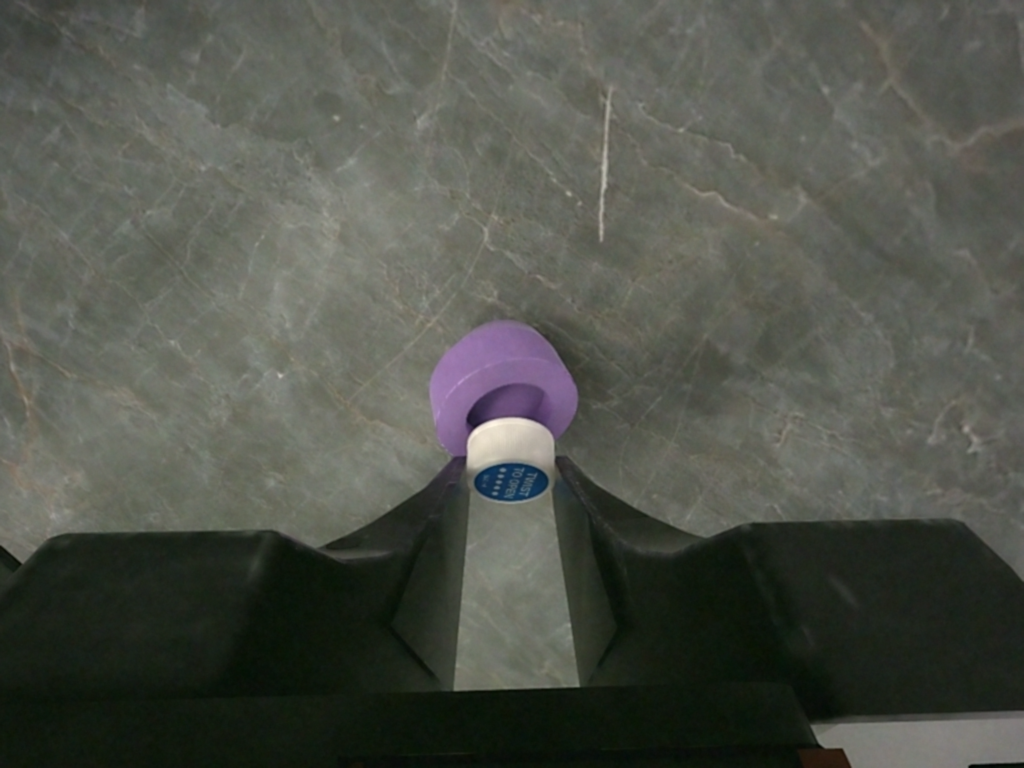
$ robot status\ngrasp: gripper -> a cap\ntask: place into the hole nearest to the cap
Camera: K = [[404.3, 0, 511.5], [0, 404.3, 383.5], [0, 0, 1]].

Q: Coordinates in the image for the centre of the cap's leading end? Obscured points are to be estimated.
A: (510, 444)

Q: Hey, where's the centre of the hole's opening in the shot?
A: (509, 418)

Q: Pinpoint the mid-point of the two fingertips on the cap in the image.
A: (510, 445)

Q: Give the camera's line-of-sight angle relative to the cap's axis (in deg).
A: 55

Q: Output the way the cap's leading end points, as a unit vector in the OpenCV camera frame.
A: [-0.02, -0.72, 0.69]

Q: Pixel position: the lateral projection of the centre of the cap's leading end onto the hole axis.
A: (516, 435)

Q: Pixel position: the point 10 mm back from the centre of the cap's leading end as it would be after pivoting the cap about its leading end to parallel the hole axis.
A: (518, 466)

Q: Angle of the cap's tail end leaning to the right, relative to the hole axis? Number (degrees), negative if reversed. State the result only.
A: -15

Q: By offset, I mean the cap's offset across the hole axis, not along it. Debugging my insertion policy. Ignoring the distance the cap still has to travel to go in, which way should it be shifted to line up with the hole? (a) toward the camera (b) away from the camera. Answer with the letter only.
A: a

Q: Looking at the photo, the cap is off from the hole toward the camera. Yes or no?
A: No

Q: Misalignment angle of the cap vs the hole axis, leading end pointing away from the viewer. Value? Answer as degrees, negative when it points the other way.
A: -2

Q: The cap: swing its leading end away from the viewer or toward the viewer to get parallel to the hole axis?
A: away
